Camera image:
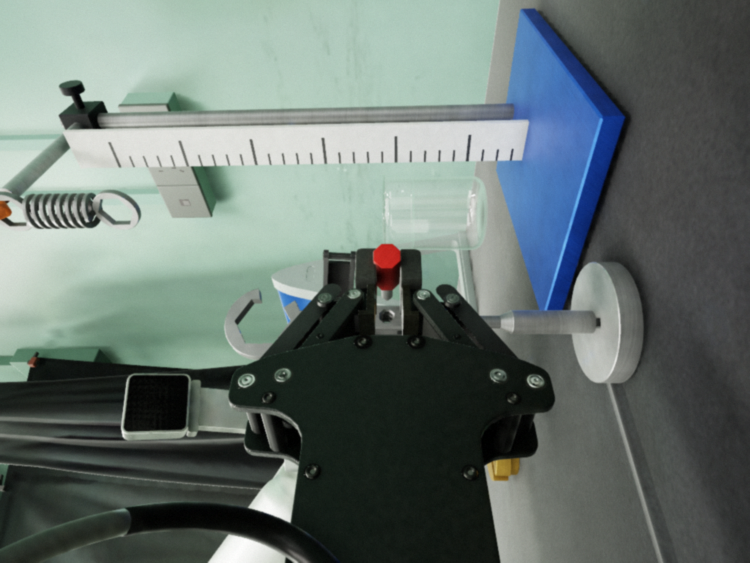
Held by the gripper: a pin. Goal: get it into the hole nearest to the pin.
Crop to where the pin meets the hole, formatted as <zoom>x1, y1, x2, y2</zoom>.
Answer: <zoom>360, 230, 460, 330</zoom>
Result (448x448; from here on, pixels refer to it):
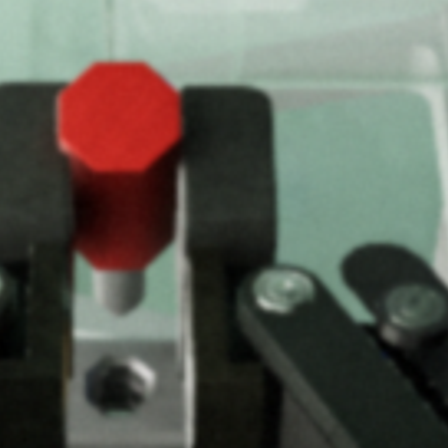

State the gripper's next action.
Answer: Swing the pin's rear end 6 degrees away from the camera, pivoting on its leading end. Shift the pin 5 mm toward the camera. Then slide it straight in.

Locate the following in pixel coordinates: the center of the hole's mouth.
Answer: (118, 386)

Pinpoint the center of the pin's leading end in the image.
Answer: (119, 305)

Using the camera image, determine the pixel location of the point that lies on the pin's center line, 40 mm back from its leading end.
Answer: (120, 134)

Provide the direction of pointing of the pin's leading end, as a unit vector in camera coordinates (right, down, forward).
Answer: [0.02, 0.39, 0.92]

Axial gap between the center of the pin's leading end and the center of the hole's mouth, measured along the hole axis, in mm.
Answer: 9 mm

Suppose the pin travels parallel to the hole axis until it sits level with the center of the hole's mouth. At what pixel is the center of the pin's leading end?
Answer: (118, 343)
